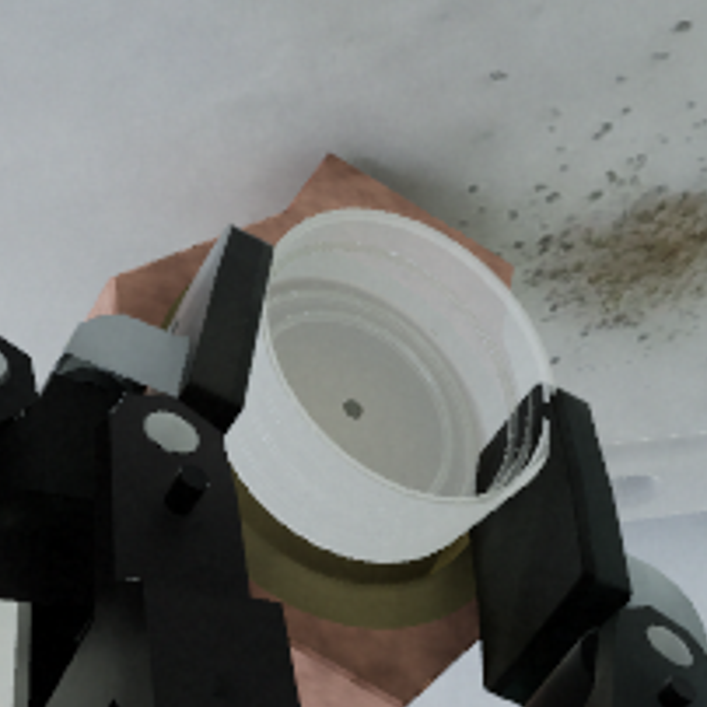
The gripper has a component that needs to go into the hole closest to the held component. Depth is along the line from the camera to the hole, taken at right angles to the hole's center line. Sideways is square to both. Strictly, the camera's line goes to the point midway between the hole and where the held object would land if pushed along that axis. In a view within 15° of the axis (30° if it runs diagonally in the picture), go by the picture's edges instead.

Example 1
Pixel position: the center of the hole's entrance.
(346, 416)
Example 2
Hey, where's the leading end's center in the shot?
(350, 412)
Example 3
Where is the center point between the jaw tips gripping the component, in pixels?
(372, 360)
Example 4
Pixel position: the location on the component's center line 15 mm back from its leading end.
(402, 356)
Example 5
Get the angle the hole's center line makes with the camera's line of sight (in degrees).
41°
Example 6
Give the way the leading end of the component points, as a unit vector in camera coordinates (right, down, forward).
[-0.45, 0.63, 0.63]
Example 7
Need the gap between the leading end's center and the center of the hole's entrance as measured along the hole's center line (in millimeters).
4.0 mm
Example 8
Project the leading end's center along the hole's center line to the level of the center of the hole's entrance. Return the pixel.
(337, 425)
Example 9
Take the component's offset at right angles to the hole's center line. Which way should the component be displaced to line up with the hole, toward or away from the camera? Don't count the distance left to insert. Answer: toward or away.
away
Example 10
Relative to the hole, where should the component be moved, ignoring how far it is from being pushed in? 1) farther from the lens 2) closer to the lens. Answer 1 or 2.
1
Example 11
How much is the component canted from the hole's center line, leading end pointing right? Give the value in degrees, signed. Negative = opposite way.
0
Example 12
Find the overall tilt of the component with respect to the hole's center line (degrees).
0°
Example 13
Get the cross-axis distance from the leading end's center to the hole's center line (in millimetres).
2.3 mm
